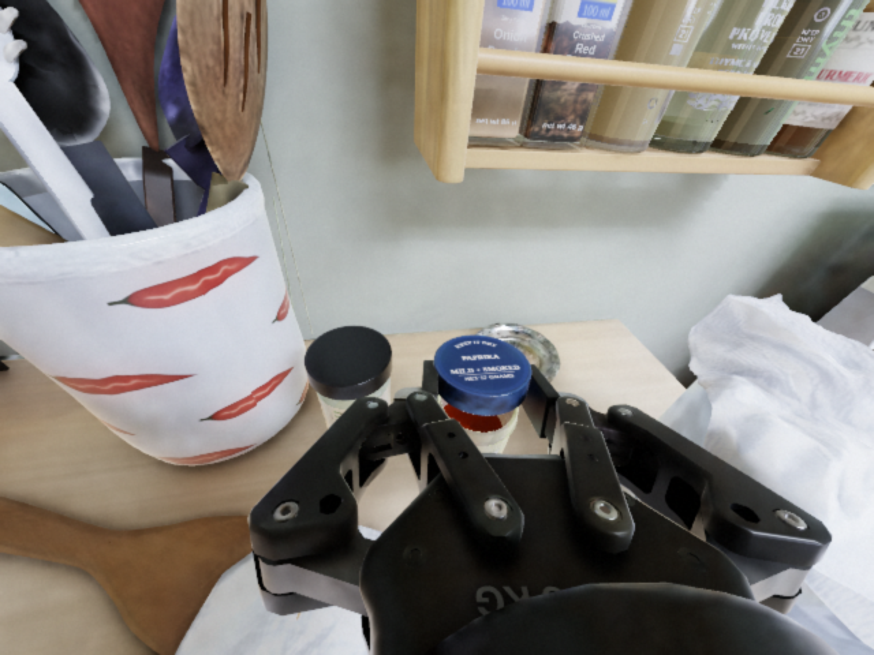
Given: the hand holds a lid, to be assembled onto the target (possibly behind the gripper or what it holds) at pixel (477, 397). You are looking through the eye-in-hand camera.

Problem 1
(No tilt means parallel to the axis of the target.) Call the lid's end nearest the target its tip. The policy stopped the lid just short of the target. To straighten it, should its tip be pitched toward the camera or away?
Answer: Its tip should be pitched away from the camera.
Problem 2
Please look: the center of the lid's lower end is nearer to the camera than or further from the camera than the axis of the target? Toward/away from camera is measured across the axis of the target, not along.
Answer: further
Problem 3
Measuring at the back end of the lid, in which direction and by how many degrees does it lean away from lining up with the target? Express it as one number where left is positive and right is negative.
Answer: +4°
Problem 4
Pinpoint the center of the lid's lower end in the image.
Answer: (479, 379)
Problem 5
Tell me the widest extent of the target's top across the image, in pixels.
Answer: 84 px
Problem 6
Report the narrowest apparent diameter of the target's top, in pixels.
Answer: 66 px
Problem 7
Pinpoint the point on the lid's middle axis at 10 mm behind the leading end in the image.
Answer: (481, 364)
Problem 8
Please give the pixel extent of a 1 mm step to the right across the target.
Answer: 1.8
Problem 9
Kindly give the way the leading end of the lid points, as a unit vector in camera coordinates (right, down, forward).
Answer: [-0.05, 0.85, 0.53]
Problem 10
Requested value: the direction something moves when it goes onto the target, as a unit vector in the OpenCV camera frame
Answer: [-0.08, 0.75, 0.66]
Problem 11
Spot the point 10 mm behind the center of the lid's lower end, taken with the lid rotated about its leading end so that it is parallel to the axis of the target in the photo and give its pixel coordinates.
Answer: (482, 367)
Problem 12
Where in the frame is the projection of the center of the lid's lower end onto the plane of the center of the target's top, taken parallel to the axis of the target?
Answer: (475, 392)
